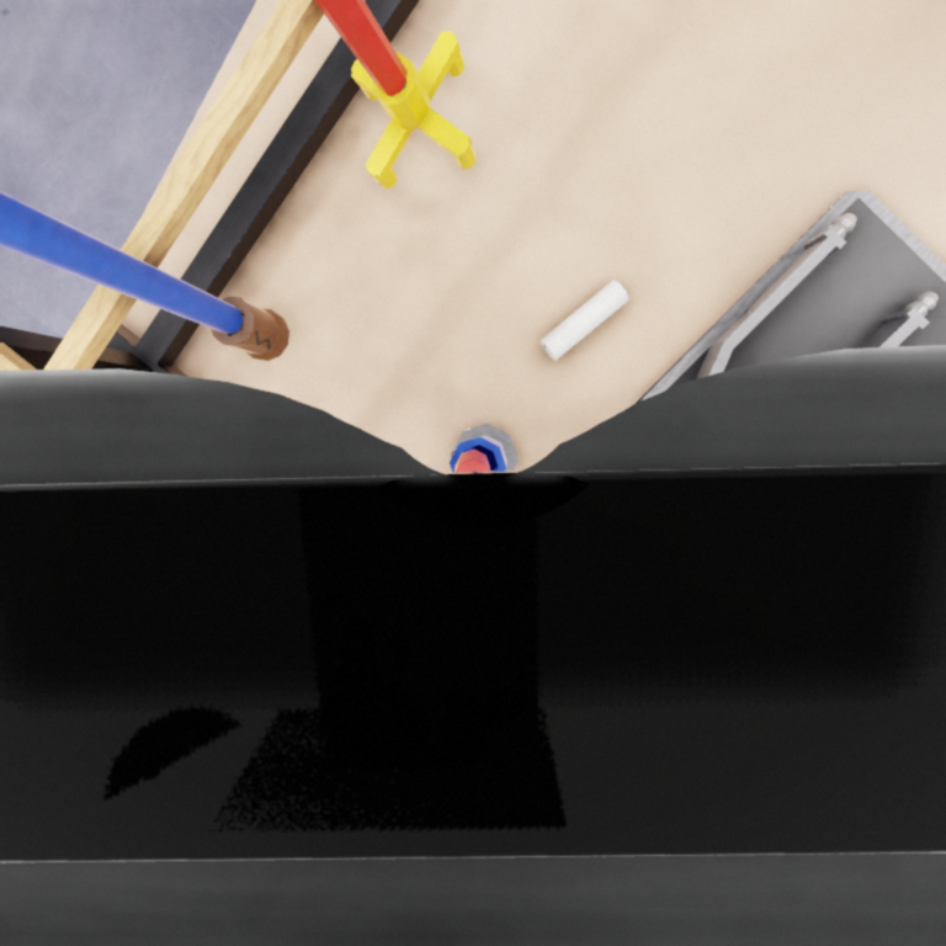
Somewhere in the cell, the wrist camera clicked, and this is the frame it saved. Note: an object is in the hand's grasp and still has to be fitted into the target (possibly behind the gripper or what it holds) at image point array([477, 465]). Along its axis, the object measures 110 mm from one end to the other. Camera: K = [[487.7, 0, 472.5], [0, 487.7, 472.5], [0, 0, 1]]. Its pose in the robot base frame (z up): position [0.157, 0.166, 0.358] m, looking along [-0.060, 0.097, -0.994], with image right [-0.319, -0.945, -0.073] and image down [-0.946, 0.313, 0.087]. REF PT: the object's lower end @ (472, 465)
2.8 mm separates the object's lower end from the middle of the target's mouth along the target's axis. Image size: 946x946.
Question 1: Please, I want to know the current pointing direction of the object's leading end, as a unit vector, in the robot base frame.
[0.22, 0.00, -0.97]

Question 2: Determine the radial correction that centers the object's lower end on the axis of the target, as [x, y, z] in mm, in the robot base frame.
[-0.8, -2.4, 0.0]

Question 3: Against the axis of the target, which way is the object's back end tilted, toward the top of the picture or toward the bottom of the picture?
down

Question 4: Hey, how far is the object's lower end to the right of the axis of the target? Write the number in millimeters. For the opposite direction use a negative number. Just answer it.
-3

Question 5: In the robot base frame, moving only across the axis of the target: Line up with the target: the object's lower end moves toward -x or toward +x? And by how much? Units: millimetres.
-x, 1 mm
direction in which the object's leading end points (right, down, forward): [0.00, -0.30, 0.95]
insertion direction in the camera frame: [0.07, -0.09, 0.99]
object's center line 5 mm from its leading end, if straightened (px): (472, 466)
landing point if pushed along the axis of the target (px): (473, 465)
